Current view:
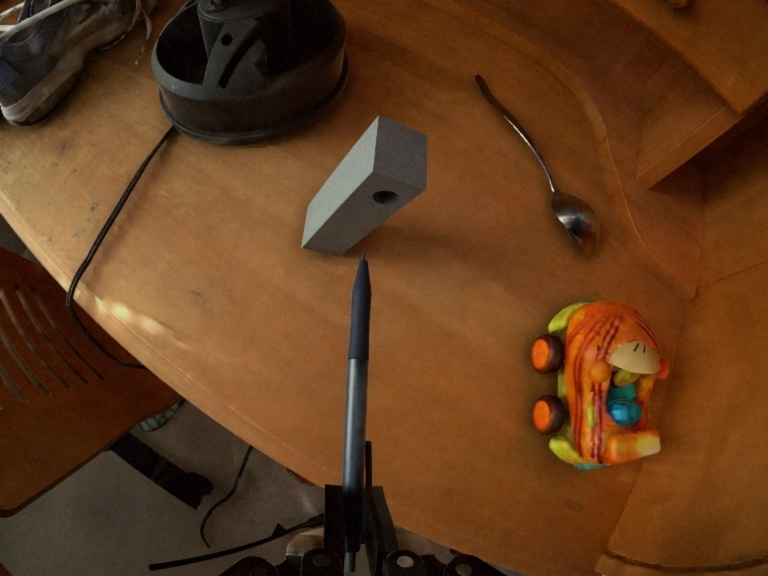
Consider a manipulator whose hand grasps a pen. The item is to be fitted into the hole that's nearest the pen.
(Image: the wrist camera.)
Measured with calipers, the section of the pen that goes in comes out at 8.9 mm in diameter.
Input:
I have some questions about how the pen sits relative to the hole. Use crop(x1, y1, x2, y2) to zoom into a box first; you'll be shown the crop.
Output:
crop(300, 170, 460, 330)
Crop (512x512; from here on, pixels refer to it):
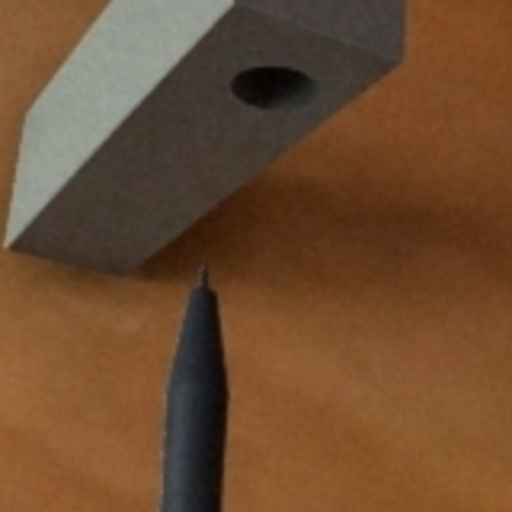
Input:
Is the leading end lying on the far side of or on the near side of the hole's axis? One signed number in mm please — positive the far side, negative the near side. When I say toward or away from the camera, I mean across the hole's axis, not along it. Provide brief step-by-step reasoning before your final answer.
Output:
Leading end at (204, 262), hole at (274, 89)
Gap along the axis ≈ 25.8 mm
Pushed straight in, it lands at (220, 106)
Its miss has a component of 22.6 px to the far side
Scale that way ≈ 3.25 px/mm
Offset = 22.6 / 3.25 = 7.0 mm
Final answer: 7.0
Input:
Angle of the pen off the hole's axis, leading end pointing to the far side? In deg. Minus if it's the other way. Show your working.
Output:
If it were straight, the pen would be seen about 68° from end-on
It's seen about 65° from end-on
Its tail end leans 68 - 65 = 3° to the near side, so its leading end points to the far side
Final answer: 3
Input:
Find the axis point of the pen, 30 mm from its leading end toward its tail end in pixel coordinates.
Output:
(193, 462)
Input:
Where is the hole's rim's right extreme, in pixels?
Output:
(318, 93)
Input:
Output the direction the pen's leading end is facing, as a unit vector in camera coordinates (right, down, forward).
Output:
[0.03, -0.94, 0.34]
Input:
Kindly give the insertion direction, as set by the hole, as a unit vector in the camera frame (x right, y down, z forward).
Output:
[0.07, -0.96, 0.28]
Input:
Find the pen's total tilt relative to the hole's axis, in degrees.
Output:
4°
